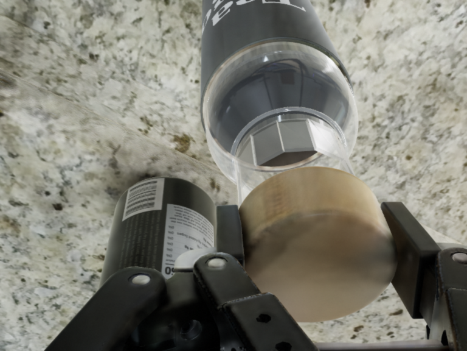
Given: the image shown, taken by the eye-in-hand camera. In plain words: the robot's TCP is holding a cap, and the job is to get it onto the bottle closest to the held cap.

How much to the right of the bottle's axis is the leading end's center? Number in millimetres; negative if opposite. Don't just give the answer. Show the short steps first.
Leading end at (306, 224), bottle at (297, 197)
Gap along the axis ≈ 12.7 mm
Pushed straight on, it lands at (300, 200)
Its miss has a component of 2.7 px to the right
Scale that way ≈ 2.76 px/mm
Offset = 2.7 / 2.76 = 1.0 mm
Answer: +1.0
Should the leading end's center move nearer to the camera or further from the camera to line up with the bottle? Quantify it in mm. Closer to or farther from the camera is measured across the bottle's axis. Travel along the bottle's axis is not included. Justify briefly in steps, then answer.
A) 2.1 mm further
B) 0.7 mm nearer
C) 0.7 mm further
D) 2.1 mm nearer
Leading end at (306, 224), bottle at (297, 197)
Gap along the axis ≈ 12.7 mm
Pushed straight on, it lands at (300, 200)
Its miss has a component of 4.4 px further from the camera
Scale that way ≈ 2.07 px/mm
Offset = 4.4 / 2.07 = 2.1 mm
Answer: D
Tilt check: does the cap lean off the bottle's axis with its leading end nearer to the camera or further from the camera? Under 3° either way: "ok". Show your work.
Leading end at (306, 224)
20 mm back along its center line: (316, 267)
If it were straight, that would be at (317, 268)
The difference has a component of 1.1 px nearer to the camera
At about 2.14 px/mm, that's 1.1 / 2.14 = 0.5 mm
Its rear end leans asin(0.5 / 20) = 1° that way, so its leading end points further from the camera
Answer: ok
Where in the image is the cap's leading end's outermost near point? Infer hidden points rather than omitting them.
(292, 167)
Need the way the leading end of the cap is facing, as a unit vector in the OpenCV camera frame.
[-0.03, -0.59, 0.81]
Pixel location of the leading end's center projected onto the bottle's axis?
(302, 220)
